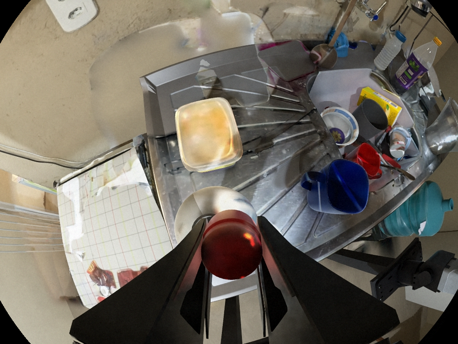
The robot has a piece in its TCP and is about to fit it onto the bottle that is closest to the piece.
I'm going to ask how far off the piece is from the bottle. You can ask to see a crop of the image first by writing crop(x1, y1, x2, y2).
crop(160, 180, 310, 330)
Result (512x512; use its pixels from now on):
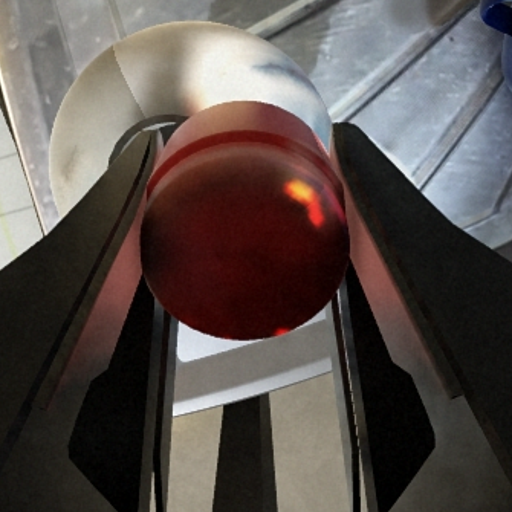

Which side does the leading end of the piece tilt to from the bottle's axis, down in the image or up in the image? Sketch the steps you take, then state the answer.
Leading end at (244, 181)
30 mm back along its center line: (244, 261)
If it were straight, that would be at (242, 202)
The difference has a component of 59.5 px down in the image
At about 8.32 px/mm, that's 59.5 / 8.32 = 7.2 mm
Its rear end leans asin(7.2 / 30) = 14° that way, so its leading end points up in the image
Answer: Up

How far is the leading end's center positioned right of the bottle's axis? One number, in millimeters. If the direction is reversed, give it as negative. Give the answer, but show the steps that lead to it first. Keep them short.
Leading end at (244, 181), bottle at (169, 177)
Gap along the axis ≈ 5.8 mm
Pushed straight on, it lands at (244, 179)
Its miss has a component of 74.9 px right
Scale that way ≈ 5.8 px/mm
Offset = 74.9 / 5.8 = 12.9 mm
Answer: 12.9

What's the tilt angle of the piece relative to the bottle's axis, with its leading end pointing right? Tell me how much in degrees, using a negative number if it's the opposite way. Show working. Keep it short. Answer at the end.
Leading end at (244, 181)
30 mm back along its center line: (244, 261)
If it were straight, that would be at (242, 202)
The difference has a component of 2.4 px right
At about 8.68 px/mm, that's 2.4 / 8.68 = 0.3 mm
Its rear end leans asin(0.3 / 30) = 1° that way, so its leading end points left
Answer: -1
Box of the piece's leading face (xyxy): [158, 98, 330, 258]
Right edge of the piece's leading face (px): (330, 180)
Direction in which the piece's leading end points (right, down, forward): [0.01, 0.02, 1.00]
